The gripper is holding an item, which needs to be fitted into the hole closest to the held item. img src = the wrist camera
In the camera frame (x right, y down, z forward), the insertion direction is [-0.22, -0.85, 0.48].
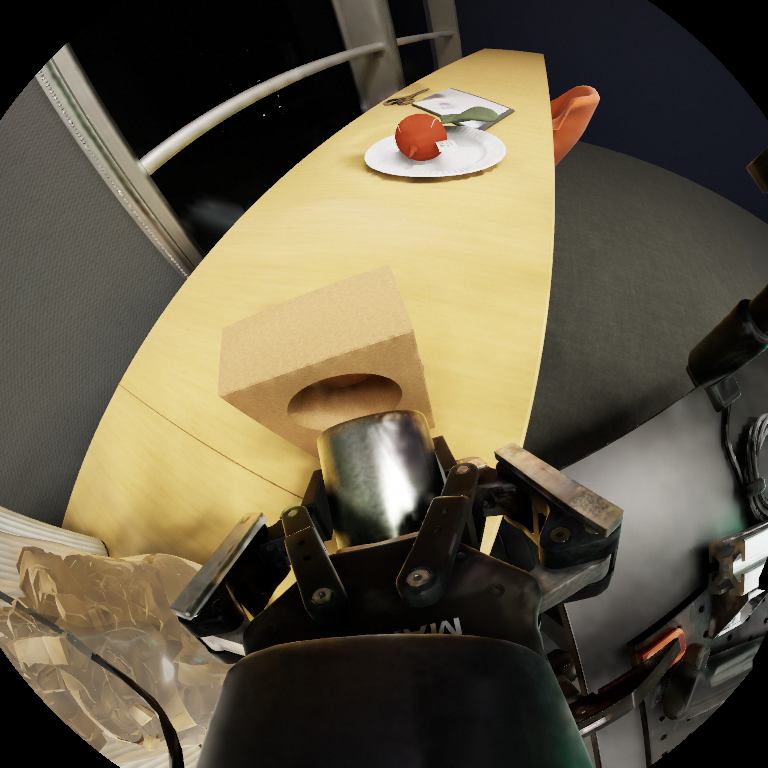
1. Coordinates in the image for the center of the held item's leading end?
(370, 426)

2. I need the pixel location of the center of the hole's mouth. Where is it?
(345, 406)

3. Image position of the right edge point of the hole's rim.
(403, 394)

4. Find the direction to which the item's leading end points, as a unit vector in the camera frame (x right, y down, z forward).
[-0.23, -0.92, 0.31]

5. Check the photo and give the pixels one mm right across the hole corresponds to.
2.0

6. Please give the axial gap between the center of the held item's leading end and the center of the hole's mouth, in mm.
10.9

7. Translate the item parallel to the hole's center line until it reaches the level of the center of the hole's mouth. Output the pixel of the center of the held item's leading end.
(366, 407)

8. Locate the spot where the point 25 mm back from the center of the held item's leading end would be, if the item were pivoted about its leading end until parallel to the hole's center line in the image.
(381, 472)

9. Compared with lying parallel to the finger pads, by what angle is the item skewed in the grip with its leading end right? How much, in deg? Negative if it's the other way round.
1

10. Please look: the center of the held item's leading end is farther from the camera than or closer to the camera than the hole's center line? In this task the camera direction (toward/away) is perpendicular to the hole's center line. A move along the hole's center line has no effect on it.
farther

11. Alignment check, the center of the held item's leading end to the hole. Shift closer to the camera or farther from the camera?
closer

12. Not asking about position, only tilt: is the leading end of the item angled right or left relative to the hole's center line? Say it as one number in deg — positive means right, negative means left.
-1

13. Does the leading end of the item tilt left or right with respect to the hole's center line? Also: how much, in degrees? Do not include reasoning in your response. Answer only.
1 degree left

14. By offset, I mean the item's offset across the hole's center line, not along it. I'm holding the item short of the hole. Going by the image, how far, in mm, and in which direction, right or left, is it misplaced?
10.4 mm, right

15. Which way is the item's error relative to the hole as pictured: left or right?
Right

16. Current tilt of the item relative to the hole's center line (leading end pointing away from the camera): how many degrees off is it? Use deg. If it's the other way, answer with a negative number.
-11

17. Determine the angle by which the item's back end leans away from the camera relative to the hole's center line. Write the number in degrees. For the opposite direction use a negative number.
11
